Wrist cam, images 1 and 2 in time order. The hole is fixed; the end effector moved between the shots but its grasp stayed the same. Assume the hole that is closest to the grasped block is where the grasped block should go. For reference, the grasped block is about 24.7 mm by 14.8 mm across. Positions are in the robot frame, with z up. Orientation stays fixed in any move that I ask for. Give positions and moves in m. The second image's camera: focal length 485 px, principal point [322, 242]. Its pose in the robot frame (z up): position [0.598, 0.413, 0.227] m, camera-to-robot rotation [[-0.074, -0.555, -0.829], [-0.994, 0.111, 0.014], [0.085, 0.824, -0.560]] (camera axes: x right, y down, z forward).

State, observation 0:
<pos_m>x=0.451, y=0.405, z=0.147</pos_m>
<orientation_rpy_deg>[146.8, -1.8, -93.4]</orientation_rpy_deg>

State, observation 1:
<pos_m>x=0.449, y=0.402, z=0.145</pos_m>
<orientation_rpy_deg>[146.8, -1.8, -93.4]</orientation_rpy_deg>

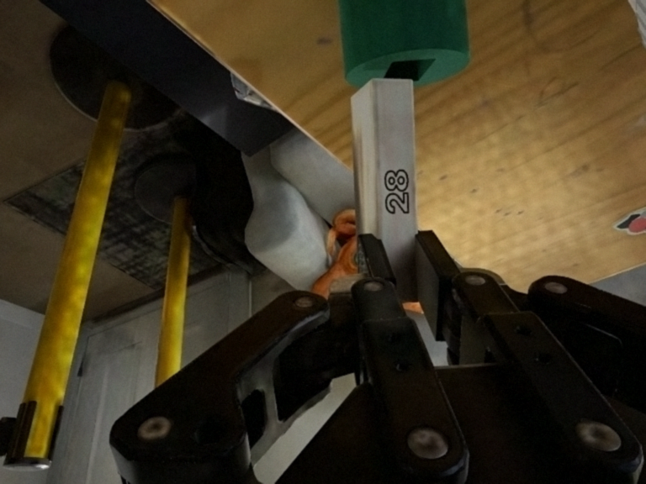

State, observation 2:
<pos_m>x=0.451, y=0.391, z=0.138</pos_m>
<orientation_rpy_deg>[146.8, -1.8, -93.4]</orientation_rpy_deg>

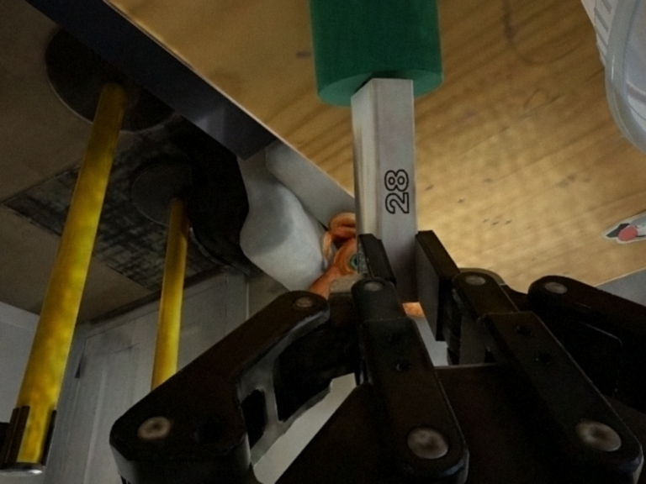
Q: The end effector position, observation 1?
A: x=0.449, y=0.402, z=0.145
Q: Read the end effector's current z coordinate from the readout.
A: 0.138 m
